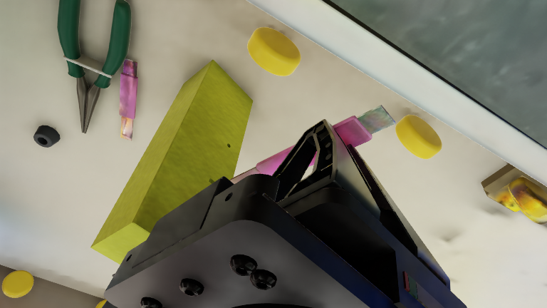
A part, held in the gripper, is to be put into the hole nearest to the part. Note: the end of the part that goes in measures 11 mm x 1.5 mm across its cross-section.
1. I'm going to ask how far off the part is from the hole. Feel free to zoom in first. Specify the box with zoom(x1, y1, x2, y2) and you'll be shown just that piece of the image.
zoom(170, 140, 300, 270)
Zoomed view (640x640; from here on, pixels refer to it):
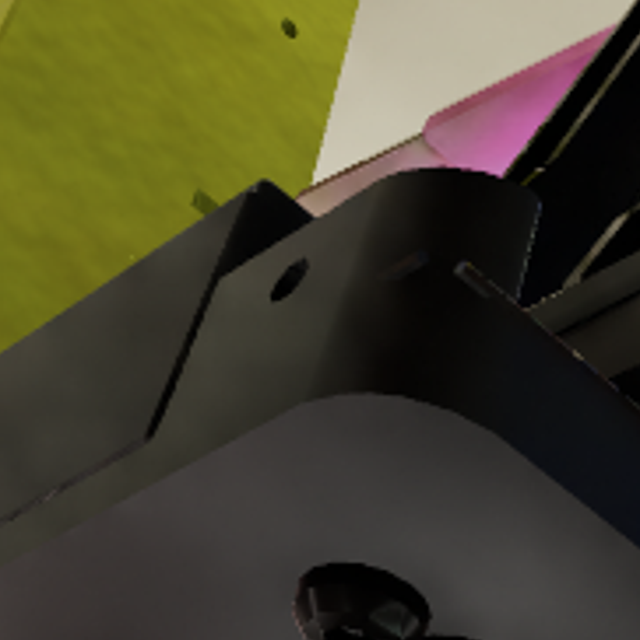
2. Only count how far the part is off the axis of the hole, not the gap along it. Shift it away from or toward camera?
Toward
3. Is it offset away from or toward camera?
Away
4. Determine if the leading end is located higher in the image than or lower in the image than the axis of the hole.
lower
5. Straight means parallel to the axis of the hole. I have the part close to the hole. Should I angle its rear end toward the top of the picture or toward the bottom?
Top
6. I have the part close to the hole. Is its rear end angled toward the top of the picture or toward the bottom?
Bottom
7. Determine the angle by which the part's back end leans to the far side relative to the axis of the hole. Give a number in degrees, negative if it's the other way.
-12
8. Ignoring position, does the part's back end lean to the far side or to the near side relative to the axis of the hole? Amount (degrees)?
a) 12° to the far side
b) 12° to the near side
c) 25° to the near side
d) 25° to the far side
b
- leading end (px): [327, 221]
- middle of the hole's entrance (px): [229, 225]
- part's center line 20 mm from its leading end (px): [429, 174]
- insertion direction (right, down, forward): [-0.76, 0.43, 0.48]
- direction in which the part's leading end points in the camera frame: [-0.68, 0.34, 0.65]
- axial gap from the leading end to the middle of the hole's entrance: 12.1 mm
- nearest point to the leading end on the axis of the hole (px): [296, 187]
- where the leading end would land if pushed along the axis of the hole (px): [261, 258]
